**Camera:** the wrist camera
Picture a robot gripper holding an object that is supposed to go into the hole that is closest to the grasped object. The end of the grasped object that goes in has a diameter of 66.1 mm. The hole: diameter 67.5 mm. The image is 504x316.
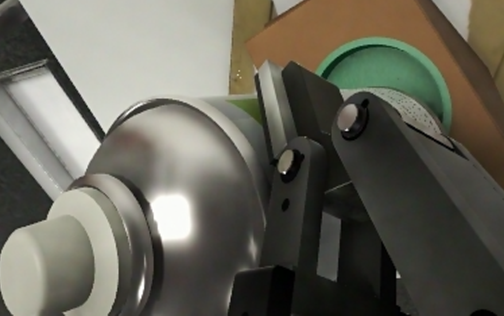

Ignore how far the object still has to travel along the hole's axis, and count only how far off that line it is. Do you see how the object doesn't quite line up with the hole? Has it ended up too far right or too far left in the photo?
It's ended up too far right.
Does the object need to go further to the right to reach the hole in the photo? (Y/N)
N
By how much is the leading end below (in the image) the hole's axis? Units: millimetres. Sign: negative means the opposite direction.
21.9
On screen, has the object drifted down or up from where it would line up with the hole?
Down
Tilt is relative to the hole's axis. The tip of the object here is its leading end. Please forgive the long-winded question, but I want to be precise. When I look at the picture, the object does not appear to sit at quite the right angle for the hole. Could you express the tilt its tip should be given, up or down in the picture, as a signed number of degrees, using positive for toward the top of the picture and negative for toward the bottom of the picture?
-3°
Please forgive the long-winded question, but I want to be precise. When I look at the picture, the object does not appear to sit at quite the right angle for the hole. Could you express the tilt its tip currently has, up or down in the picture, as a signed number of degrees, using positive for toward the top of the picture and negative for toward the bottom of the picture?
+3°
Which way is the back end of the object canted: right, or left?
It's canted left.
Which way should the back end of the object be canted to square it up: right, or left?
It should be canted right.
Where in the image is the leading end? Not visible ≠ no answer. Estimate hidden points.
(381, 153)
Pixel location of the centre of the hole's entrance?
(373, 108)
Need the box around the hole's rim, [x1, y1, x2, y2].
[312, 44, 443, 174]
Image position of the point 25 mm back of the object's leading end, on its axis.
(361, 160)
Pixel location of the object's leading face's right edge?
(452, 157)
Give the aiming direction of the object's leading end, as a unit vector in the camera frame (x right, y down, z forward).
[0.61, 0.05, 0.79]
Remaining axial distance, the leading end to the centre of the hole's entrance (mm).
Unclear when looking along the axis: about 3 to 30 mm. A side view would help.
